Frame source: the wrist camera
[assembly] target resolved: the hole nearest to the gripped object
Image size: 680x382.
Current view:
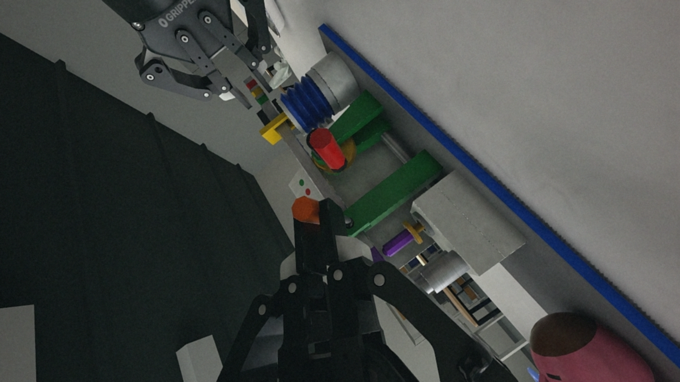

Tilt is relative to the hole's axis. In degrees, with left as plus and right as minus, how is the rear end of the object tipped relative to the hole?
+8.5°
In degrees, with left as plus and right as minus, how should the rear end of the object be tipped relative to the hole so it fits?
-8.5°
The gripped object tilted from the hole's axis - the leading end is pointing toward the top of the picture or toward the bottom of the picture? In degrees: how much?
up, 1.9°
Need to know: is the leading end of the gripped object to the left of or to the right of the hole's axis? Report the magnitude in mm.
right, 4.4 mm
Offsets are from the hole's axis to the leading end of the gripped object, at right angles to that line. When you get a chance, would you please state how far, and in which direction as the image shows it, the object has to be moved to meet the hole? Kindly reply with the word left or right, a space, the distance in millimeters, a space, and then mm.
left 4.4 mm
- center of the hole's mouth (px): [348, 223]
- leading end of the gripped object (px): [349, 220]
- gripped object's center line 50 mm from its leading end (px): [322, 213]
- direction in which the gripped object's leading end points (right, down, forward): [0.38, 0.20, 0.90]
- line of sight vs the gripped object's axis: 20.6°
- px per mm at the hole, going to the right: 1.1
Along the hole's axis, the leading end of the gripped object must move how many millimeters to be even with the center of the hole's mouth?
Unclear from nearly end-on: about 0 to 20 mm. A side view would settle it.
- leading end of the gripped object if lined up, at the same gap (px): [344, 220]
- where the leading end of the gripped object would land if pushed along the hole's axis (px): [353, 222]
